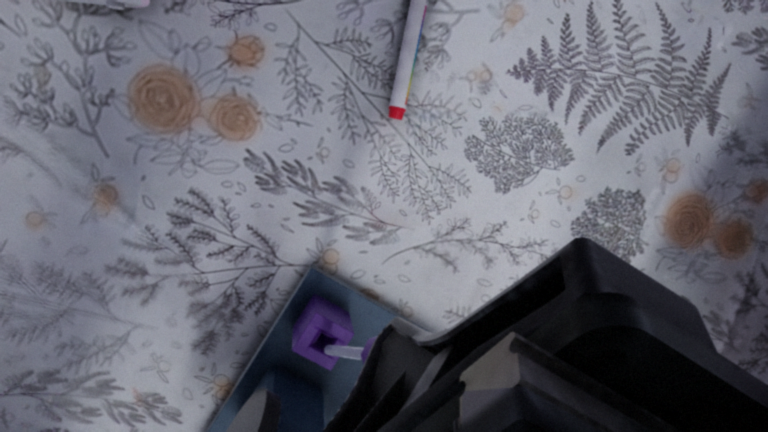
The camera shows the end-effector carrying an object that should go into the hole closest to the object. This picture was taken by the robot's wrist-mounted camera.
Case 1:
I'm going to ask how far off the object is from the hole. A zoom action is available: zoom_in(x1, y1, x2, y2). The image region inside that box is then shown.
zoom_in(270, 300, 380, 410)
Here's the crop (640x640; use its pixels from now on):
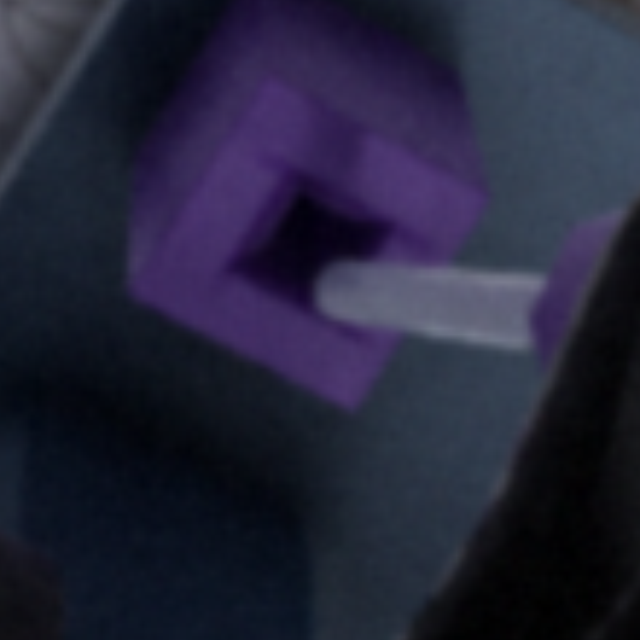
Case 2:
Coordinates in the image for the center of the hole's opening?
(310, 245)
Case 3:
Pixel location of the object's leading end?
(336, 289)
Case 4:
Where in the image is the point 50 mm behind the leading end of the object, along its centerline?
(494, 309)
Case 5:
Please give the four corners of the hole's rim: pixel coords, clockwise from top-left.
(291, 171), (390, 224), (329, 319), (230, 266)
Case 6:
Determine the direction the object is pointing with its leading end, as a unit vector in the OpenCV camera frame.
[-0.35, 0.21, 0.91]
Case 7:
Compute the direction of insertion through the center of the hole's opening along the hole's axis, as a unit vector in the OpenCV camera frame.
[-0.15, -0.17, 0.97]
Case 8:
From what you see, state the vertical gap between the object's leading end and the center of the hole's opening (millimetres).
12.3 mm
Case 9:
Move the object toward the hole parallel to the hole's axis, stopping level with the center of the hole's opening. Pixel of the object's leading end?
(330, 236)
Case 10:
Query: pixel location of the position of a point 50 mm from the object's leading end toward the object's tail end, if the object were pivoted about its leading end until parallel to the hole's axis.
(367, 560)
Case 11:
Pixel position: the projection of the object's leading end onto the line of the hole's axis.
(315, 298)
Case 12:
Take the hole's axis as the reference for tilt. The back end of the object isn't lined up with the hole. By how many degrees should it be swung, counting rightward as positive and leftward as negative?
-14°
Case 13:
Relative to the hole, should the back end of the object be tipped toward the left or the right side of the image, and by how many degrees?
Toward the left side, 14 degrees
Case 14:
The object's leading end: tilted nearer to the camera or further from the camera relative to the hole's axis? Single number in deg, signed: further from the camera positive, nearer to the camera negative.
21
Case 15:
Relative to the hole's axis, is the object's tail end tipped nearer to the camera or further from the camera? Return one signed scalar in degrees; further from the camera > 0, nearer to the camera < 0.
-21
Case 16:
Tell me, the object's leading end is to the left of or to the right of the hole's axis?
Right
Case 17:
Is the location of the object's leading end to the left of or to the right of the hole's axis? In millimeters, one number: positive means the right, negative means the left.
2.0
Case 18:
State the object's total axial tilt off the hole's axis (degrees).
25°
